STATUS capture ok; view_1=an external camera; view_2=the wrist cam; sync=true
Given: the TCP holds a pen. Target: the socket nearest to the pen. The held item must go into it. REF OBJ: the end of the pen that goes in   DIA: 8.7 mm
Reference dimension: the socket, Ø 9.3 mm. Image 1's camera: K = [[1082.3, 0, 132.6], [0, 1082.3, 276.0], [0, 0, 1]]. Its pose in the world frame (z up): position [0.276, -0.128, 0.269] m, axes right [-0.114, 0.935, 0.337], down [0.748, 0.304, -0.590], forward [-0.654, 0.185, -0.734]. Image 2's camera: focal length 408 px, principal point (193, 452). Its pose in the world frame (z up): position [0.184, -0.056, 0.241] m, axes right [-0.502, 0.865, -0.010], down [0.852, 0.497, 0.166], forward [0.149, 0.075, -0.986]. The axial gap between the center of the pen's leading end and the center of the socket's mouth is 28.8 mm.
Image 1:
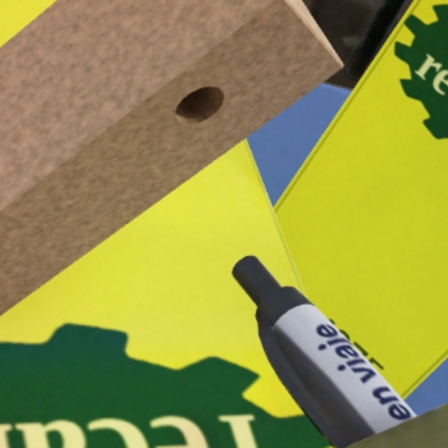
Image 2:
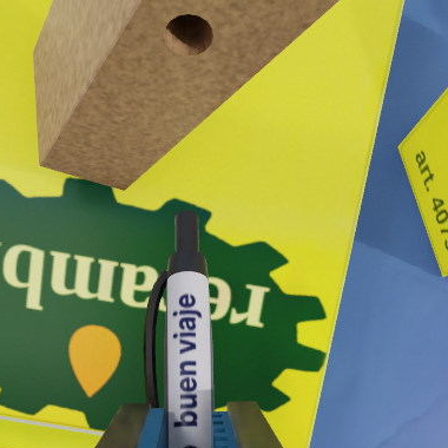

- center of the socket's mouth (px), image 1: (199, 105)
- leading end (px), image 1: (245, 267)
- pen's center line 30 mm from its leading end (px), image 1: (348, 391)
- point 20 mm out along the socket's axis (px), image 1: (247, 192)
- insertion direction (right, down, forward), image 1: [-0.37, -0.80, 0.47]
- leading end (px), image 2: (186, 217)
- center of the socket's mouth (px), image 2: (188, 36)
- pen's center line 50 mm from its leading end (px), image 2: (189, 439)
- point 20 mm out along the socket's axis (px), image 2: (188, 152)
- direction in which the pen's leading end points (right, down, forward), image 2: [-0.01, -1.00, 0.08]
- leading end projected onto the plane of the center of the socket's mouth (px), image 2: (186, 71)
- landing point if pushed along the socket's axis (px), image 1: (178, 140)

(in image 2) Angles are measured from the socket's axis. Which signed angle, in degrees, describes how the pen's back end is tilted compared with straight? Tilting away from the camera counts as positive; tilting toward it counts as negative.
-14.1°

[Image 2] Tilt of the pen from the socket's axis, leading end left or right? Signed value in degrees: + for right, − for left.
-0.7

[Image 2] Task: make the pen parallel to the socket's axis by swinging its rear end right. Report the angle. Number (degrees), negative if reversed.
-0.7

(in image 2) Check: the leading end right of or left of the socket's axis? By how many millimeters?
left, 0.4 mm

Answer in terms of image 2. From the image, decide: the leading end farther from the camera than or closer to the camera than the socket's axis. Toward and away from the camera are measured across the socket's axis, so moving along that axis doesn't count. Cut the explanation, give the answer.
farther

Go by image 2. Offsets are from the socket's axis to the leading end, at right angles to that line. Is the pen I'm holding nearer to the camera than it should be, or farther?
It's farther than it should be.

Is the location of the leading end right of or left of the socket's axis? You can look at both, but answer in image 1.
left

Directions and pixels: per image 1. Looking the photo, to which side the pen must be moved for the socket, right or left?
Right
